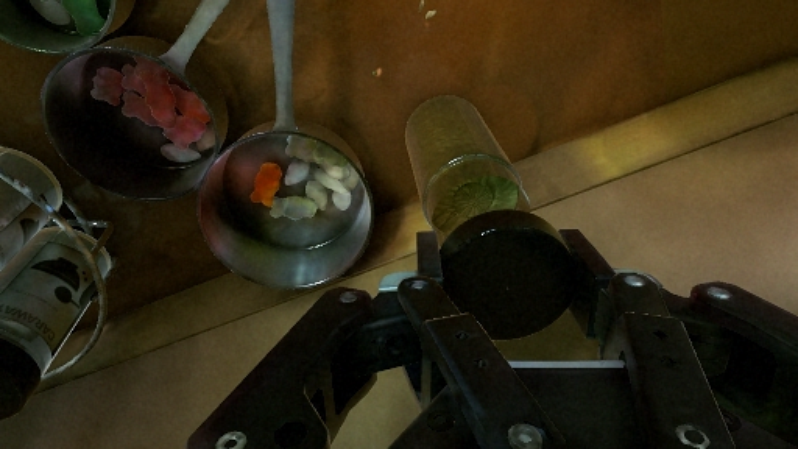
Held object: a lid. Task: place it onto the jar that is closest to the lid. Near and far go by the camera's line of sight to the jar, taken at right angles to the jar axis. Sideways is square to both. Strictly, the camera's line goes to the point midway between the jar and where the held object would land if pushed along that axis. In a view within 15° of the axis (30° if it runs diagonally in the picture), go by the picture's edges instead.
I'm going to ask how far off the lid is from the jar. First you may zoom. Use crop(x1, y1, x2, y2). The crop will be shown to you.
crop(370, 100, 630, 360)
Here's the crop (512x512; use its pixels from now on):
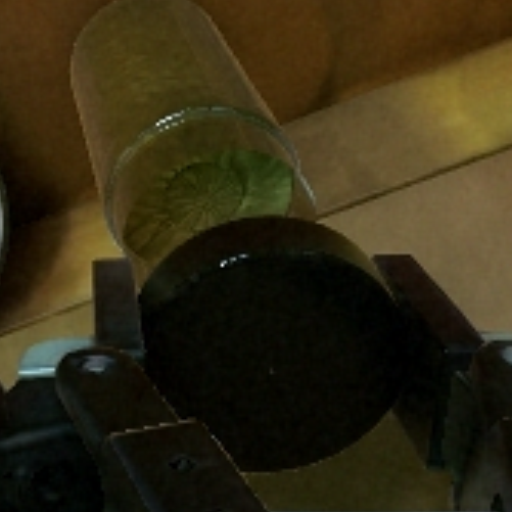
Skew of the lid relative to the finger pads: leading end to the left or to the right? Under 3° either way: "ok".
ok
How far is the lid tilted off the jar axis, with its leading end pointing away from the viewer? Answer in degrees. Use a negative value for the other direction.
+9
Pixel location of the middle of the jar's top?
(205,203)
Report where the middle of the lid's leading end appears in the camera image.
(258,329)
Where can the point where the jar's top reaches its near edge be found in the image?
(175,133)
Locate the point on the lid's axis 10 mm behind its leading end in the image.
(268,362)
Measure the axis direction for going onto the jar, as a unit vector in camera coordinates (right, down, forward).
[-0.09, -0.56, 0.82]
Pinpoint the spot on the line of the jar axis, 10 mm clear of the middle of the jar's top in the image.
(216,228)
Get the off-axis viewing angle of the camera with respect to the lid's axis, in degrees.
35°
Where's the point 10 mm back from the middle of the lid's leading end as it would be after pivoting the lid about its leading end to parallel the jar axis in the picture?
(274,367)
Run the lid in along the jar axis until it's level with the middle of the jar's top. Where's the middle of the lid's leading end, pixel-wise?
(203,202)
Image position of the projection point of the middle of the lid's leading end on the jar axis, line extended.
(259,329)
